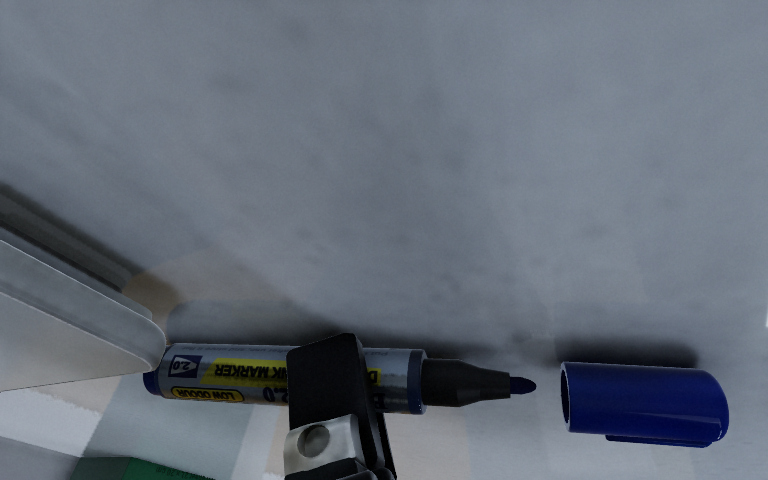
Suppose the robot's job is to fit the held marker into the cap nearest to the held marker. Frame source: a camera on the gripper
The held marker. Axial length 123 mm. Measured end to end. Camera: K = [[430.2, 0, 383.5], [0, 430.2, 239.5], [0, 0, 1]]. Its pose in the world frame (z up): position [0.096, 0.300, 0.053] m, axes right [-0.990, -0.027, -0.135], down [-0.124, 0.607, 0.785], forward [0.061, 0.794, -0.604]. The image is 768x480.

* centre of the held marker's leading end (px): [536, 386]
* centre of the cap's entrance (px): [564, 396]
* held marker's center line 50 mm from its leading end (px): [361, 378]
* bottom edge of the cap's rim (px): [566, 423]
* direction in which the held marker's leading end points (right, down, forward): [0.97, -0.04, -0.25]
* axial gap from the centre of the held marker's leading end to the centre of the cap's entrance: 7 mm
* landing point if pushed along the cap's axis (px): [564, 387]
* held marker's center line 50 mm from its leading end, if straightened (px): [361, 376]

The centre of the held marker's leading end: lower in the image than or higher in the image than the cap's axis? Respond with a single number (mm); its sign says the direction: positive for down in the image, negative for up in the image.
-2

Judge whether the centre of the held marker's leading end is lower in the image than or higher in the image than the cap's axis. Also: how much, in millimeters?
higher, 2 mm

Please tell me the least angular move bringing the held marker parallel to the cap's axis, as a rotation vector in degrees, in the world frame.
[0, 0, -1]

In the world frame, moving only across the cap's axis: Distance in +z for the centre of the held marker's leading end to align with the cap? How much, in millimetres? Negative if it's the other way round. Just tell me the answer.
2

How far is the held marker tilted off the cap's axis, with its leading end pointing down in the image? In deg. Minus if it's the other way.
-1

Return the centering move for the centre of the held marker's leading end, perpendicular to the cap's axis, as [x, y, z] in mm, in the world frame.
[-0.2, 0.9, 1.9]

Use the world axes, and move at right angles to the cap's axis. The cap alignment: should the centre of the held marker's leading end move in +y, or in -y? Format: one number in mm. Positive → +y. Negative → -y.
1
